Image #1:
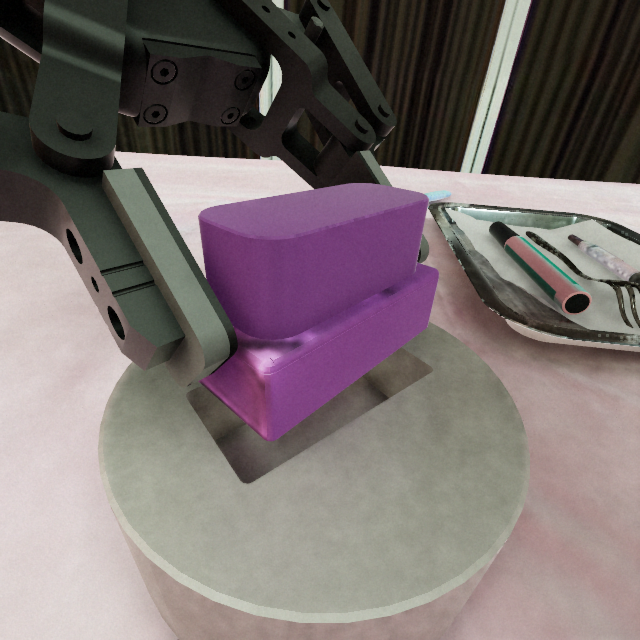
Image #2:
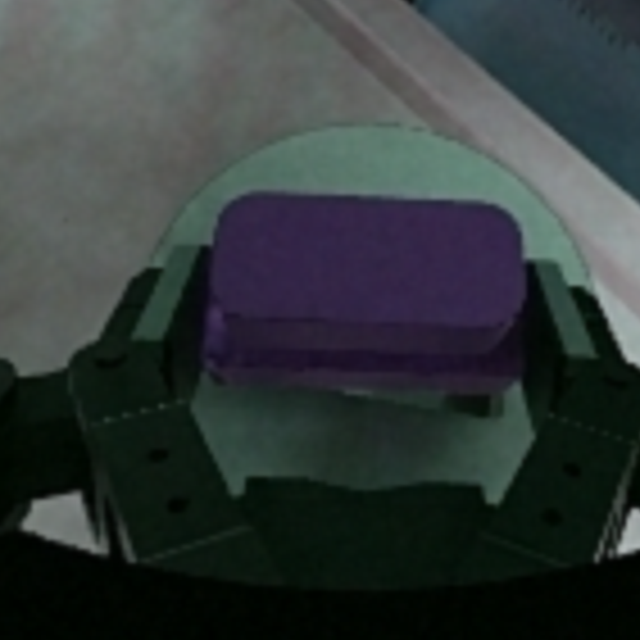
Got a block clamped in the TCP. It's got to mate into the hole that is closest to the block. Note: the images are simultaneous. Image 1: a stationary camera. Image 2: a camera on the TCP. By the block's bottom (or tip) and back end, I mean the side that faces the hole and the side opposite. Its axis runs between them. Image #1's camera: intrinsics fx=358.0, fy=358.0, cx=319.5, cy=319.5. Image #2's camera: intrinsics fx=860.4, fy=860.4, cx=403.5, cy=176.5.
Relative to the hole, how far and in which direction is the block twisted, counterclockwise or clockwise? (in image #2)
It's twisted 8° counterclockwise.

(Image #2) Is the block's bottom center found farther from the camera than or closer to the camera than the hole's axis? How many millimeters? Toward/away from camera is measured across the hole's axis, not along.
Closer, 2 mm

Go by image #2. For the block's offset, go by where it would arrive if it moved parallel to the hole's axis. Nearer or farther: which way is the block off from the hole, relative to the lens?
Nearer
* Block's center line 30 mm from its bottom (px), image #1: x=327, y=238
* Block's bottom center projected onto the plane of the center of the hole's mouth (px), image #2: x=362, y=331
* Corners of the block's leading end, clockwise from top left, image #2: x=226, y=244, x=505, y=256, x=509, y=395, x=210, y=384
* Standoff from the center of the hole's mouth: 10 mm
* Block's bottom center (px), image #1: x=321, y=345
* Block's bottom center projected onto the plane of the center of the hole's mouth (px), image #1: x=319, y=374

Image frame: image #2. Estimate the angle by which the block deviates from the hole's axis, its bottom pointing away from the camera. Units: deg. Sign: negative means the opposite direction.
2

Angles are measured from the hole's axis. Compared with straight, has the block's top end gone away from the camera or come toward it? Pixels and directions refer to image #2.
Toward
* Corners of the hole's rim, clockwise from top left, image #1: x=183, y=393, x=360, y=320, x=435, y=369, x=244, y=487
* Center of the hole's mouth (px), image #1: x=318, y=380
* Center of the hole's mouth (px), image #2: x=372, y=324
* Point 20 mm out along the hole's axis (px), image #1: x=323, y=320
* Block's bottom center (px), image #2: x=364, y=317
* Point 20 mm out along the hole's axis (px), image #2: x=376, y=296

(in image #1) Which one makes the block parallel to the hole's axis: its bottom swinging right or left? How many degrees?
Left, 1°

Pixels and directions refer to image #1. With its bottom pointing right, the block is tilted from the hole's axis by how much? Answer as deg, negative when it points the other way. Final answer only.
1
